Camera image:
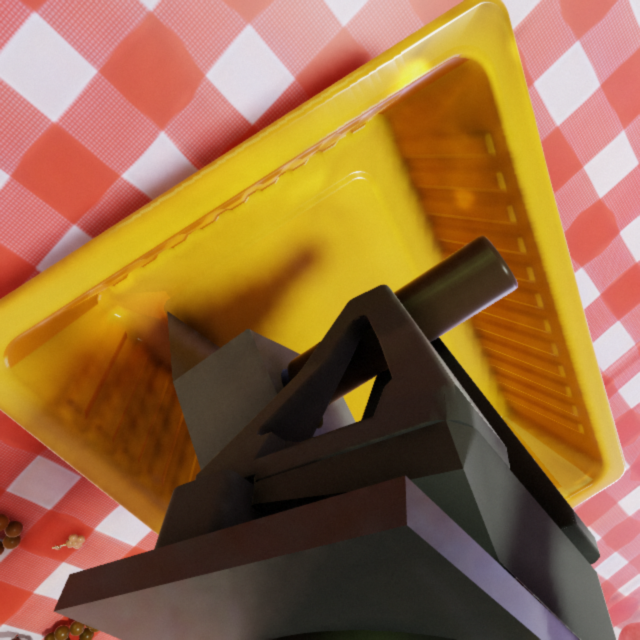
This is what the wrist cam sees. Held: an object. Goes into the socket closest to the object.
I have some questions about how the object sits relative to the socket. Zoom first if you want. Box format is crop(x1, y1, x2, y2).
crop(240, 200, 570, 530)
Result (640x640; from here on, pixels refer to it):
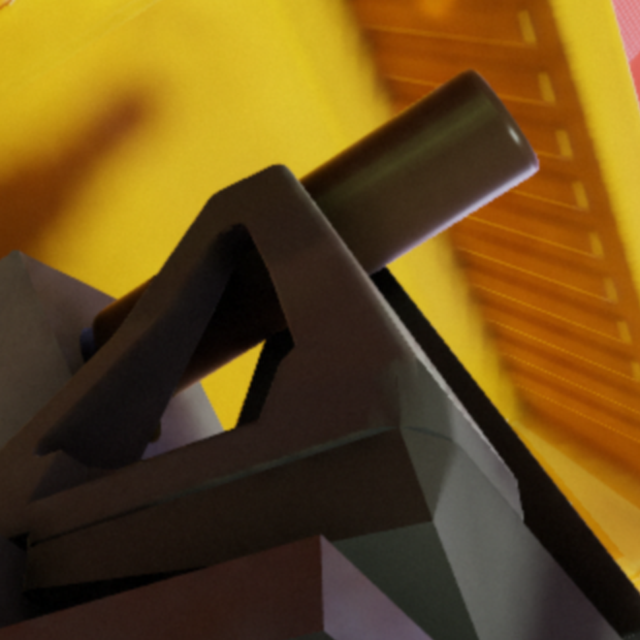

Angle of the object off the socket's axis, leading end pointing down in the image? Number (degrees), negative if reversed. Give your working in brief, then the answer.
Leading end at [123, 362]
50 mm back along its center line: [373, 201]
If it were straight, that would be at [372, 198]
The difference has a component of 3.4 px down in the image
At about 6.33 px/mm, that's 3.4 / 6.33 = 0.5 mm
Its back end leans asin(0.5 / 50) = 1° that way, so its leading end points up in the image
So: -1

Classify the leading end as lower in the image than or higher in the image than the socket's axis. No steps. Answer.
Higher

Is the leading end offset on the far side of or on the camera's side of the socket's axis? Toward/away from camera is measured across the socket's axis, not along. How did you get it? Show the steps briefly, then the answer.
Leading end at [123, 362], socket at [121, 383]
Gap along the axis ≈ 3.2 mm
Pushed straight in, it lands at [108, 371]
Its miss has a component of 4.2 px towards the camera
Scale that way ≈ 1.98 px/mm
Offset = 4.2 / 1.98 = 2.1 mm
So: Camera's side

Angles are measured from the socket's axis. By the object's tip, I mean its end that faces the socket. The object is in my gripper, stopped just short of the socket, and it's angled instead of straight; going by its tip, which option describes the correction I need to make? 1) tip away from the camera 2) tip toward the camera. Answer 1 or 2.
2

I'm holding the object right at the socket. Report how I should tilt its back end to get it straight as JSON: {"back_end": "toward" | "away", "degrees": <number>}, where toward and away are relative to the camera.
{"back_end": "away", "degrees": 2}

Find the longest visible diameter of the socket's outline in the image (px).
135

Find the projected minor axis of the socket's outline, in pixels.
46

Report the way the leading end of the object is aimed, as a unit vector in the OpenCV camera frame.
[-0.80, 0.54, 0.27]

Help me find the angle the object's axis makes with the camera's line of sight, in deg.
69

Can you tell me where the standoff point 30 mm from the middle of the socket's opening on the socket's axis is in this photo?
[264, 290]
